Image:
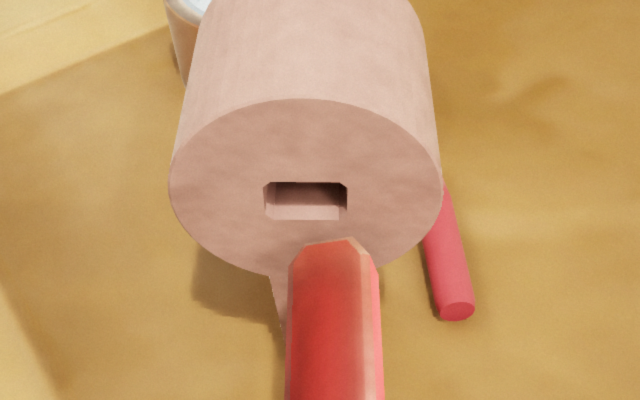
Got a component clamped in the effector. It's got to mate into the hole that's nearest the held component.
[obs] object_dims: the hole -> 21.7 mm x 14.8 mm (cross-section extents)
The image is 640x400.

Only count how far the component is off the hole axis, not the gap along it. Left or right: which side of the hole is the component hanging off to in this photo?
right

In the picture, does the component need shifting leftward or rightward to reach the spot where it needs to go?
It needs shifting leftward.

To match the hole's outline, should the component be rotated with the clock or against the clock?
with

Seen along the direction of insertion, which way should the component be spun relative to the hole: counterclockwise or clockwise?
It should be spun clockwise.

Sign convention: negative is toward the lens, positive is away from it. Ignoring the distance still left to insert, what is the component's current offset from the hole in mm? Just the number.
4.9

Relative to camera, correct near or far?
Near

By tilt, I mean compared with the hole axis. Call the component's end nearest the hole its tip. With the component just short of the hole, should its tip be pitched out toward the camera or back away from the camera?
Back away from the camera

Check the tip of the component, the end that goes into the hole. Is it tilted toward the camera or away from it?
Toward the camera

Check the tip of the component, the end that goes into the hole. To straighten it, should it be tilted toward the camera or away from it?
Away from it
